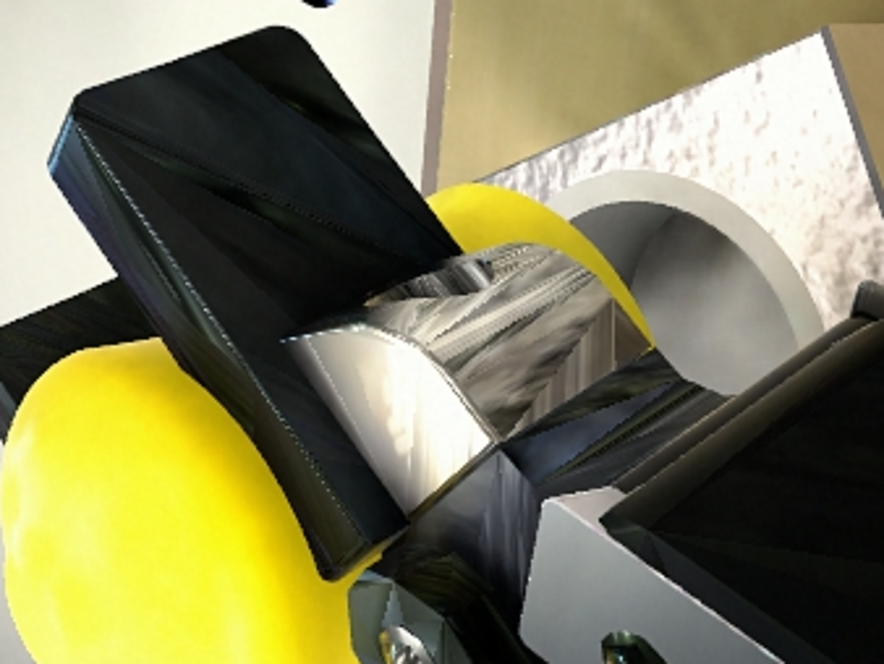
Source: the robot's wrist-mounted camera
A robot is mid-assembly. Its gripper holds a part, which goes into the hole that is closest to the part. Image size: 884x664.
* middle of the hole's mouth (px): (643,377)
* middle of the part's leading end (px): (520,363)
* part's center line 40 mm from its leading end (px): (147,566)
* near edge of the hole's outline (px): (795,337)
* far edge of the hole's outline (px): (516,410)
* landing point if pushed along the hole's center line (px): (647,331)
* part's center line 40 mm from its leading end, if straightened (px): (151,458)

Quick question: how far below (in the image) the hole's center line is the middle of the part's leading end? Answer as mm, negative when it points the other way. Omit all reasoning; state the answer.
-4.2

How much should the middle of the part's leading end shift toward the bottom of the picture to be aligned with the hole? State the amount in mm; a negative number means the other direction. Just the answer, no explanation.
4.2

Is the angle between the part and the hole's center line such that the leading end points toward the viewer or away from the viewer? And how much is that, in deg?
toward, 8°

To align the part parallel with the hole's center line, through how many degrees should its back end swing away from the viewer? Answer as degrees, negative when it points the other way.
-8

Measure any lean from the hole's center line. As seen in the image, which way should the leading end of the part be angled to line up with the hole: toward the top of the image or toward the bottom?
bottom

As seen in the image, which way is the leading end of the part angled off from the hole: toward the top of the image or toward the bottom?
top
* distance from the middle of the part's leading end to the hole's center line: 4.7 mm
